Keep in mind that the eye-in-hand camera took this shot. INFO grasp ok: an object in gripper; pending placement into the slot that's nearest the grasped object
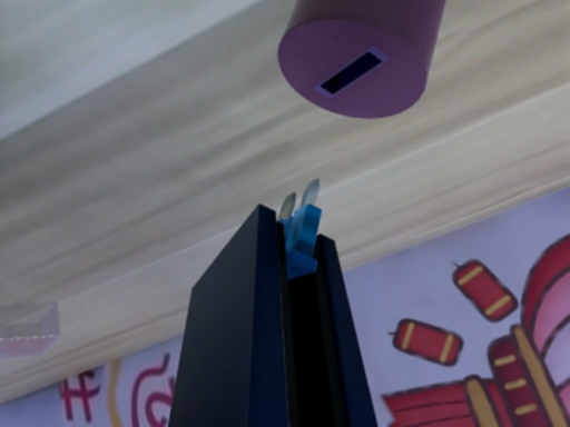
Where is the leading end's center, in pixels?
(302, 188)
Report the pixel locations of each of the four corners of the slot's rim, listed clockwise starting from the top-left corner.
(319, 86), (368, 51), (383, 61), (332, 94)
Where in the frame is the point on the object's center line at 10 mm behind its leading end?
(289, 232)
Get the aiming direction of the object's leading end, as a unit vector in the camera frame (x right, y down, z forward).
[0.25, -0.88, 0.41]
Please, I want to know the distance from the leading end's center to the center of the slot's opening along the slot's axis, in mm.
30.0
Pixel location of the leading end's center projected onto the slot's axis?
(313, 192)
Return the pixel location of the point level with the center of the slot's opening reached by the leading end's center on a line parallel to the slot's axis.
(338, 70)
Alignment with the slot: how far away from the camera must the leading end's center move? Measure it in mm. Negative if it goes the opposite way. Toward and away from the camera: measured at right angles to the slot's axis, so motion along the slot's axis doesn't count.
0.3
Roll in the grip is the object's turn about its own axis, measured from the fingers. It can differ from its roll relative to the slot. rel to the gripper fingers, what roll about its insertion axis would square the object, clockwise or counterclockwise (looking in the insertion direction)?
clockwise
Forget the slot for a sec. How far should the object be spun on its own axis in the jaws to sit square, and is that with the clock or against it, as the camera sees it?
2 degrees with the clock
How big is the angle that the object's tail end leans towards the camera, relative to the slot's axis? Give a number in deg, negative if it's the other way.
2
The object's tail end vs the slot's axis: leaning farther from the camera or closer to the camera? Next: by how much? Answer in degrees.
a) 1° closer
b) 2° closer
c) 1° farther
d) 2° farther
b
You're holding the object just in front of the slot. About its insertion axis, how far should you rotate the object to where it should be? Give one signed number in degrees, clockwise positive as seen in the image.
+3°
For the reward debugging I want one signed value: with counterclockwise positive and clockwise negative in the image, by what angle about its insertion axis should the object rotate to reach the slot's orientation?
-3°
